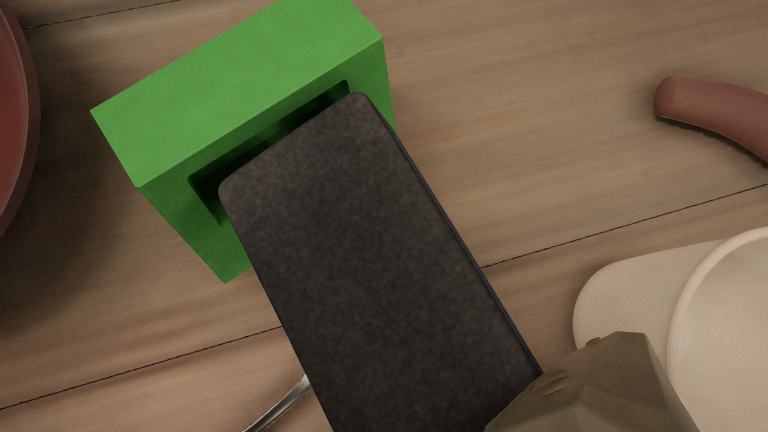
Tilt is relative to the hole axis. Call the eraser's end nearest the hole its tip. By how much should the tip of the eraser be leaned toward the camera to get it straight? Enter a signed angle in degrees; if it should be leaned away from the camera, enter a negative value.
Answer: -7.3°
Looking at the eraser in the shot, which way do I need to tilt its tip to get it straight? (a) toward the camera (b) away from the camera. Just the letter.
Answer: b
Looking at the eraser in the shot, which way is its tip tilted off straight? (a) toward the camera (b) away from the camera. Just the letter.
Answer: a
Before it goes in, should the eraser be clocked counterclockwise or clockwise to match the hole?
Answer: clockwise
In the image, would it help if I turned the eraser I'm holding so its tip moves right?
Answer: No
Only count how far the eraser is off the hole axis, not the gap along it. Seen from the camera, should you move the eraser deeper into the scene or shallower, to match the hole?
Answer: Deeper
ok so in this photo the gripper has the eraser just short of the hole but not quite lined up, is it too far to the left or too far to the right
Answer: too far to the right
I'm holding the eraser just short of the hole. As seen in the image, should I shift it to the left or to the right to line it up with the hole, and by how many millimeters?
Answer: To the left, 6.9 mm
